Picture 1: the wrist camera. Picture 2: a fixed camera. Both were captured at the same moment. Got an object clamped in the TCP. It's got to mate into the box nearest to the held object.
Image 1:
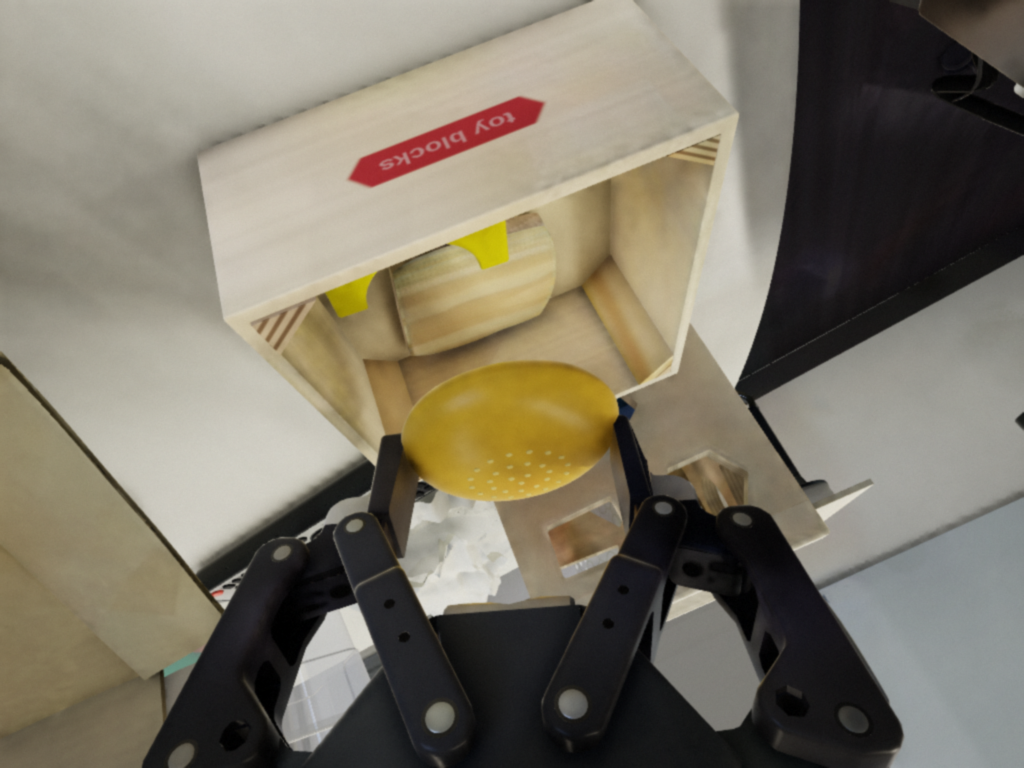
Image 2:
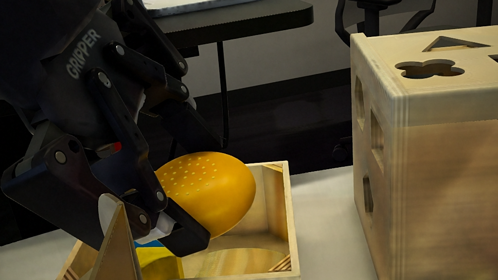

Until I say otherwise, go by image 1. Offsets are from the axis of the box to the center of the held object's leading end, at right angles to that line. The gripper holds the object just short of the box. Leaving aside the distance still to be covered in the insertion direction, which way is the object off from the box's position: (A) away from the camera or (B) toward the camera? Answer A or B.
A
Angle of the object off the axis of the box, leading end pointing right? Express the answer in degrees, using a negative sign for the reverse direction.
+11
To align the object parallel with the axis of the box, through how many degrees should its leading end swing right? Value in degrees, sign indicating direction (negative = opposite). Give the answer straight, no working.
-11
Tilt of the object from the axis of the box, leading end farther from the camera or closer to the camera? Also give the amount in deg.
Farther, 6 degrees
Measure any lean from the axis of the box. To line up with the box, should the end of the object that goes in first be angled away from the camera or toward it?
toward
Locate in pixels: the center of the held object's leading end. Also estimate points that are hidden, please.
(509,421)
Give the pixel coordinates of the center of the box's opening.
(522,354)
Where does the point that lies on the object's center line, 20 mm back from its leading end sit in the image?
(519,474)
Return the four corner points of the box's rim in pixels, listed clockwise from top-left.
(247,322), (722,133), (671,371), (405,483)
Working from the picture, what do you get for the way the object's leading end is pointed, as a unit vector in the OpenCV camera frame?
[-0.16, -0.81, 0.56]
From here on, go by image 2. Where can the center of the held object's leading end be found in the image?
(198,201)
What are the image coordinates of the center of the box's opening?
(188,215)
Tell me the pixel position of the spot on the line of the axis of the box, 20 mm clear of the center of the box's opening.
(183,187)
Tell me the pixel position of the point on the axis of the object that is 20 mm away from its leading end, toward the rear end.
(188,176)
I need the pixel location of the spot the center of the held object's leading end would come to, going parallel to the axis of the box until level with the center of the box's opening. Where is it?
(201,225)
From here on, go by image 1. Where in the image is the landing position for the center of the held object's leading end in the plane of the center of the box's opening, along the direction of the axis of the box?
(492,382)
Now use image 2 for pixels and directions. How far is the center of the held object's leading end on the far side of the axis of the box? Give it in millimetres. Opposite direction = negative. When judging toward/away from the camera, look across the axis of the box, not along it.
-14.1
